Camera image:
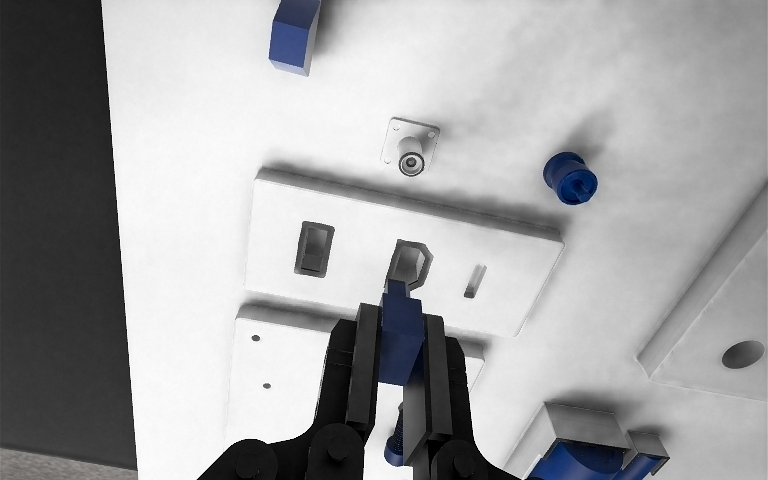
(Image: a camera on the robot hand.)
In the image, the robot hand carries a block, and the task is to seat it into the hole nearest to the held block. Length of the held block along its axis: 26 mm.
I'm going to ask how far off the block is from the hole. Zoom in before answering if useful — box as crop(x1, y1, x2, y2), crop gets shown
crop(260, 170, 480, 390)
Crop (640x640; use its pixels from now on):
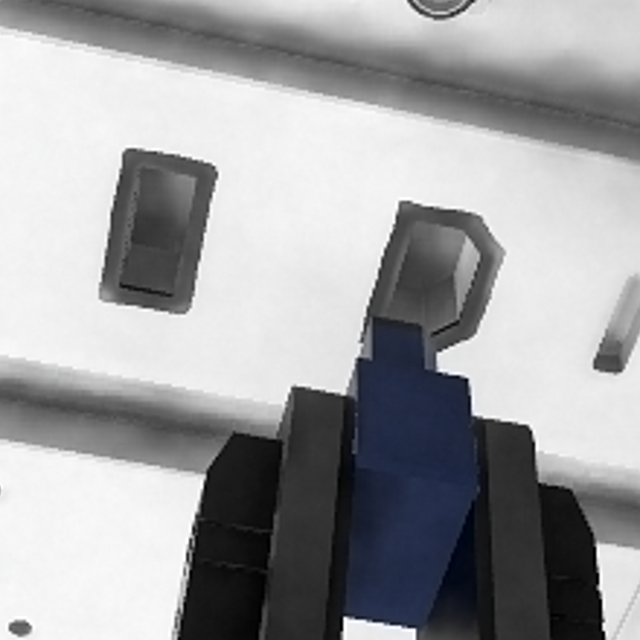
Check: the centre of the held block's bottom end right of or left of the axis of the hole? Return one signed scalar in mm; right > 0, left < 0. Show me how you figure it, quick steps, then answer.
Leading end at (388, 376), hole at (433, 285)
Gap along the axis ≈ 26.4 mm
Pushed straight in, it lands at (384, 247)
Its miss has a component of 46.8 px left
Scale that way ≈ 7.58 px/mm
Offset = 46.8 / 7.58 = 6.2 mm
Final answer: -6.2
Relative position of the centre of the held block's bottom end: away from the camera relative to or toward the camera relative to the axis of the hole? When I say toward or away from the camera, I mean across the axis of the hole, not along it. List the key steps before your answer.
Leading end at (388, 376), hole at (433, 285)
Gap along the axis ≈ 26.4 mm
Pushed straight in, it lands at (384, 247)
Its miss has a component of 40.4 px toward the camera
Scale that way ≈ 6.23 px/mm
Offset = 40.4 / 6.23 = 6.5 mm
Final answer: Toward
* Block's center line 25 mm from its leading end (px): (391, 542)
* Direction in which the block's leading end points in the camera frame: [0.01, -0.55, 0.84]
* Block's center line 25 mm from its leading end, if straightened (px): (393, 539)
